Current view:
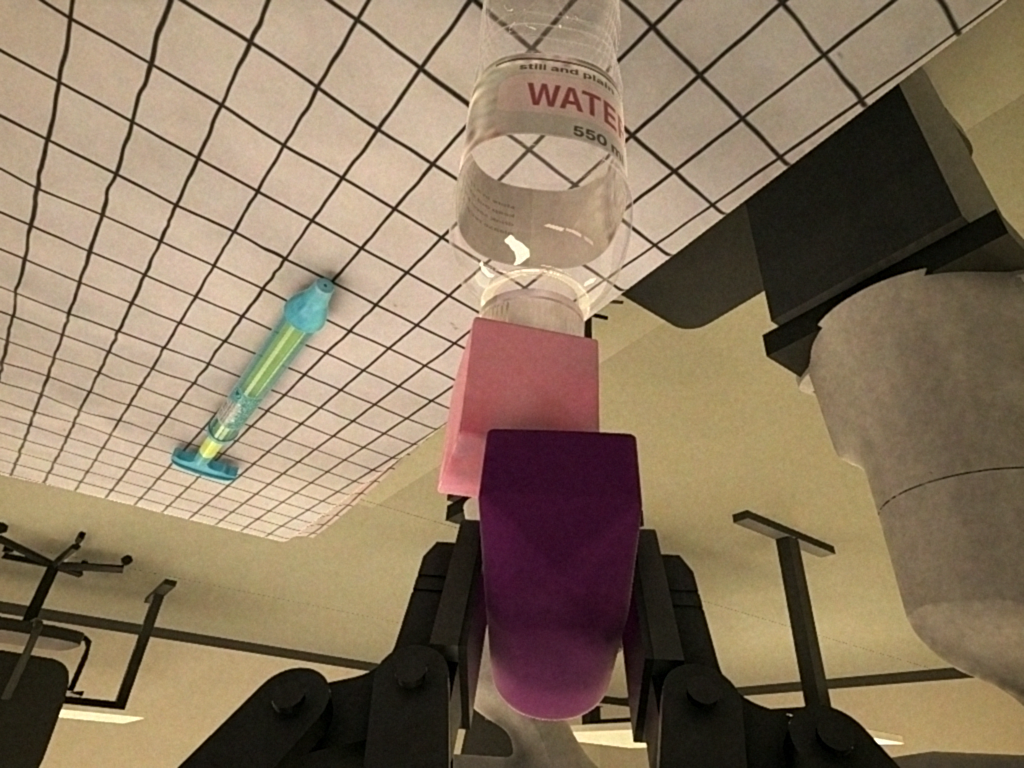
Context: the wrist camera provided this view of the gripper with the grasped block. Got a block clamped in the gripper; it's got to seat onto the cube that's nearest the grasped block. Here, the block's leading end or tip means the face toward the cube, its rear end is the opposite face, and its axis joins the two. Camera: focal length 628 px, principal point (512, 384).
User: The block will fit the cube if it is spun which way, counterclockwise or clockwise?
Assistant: clockwise
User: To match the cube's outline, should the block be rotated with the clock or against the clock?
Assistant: with
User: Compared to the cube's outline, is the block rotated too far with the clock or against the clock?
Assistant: against
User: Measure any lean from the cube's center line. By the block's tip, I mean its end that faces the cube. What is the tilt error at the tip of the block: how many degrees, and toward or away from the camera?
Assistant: 13° away from the camera
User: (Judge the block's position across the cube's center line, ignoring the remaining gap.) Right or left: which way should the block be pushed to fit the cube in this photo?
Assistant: It should be pushed to the left.
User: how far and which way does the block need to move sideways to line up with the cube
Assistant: 11 mm left
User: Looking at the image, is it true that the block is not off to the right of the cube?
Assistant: No
